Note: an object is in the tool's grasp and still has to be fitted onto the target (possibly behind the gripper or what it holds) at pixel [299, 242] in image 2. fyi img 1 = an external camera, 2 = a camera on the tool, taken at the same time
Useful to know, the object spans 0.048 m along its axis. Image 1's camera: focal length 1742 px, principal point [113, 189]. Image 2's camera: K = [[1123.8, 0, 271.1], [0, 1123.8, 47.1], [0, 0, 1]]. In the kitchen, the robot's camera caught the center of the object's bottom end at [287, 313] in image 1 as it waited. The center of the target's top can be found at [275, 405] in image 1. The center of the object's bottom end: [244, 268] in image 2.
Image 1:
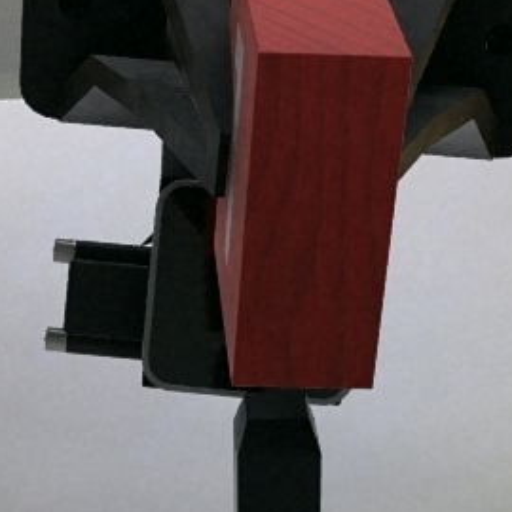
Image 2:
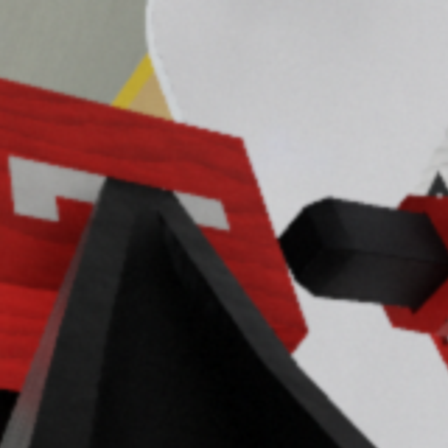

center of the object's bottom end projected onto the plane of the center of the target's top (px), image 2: [303, 275]
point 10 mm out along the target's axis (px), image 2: [251, 235]
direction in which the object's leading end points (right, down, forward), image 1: [-0.04, 0.90, 0.44]
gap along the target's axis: 0.0121 m
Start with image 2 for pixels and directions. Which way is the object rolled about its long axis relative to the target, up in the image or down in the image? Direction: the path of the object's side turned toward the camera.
up
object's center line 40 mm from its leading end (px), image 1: [312, 54]
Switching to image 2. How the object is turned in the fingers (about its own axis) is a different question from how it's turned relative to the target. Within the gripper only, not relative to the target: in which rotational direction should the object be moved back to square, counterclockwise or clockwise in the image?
Clockwise
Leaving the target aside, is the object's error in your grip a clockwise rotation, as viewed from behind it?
No
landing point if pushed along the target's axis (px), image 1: [287, 389]
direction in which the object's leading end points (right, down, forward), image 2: [0.84, 0.25, 0.48]
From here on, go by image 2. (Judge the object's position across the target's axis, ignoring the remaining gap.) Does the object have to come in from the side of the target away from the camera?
No
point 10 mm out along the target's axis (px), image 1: [275, 341]
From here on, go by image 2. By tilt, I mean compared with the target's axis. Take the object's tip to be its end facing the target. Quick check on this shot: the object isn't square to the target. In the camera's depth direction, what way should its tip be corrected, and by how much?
Away from the camera, 8°
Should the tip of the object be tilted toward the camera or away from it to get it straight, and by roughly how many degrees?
Away from the camera, 8°
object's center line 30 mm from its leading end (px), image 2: [62, 234]
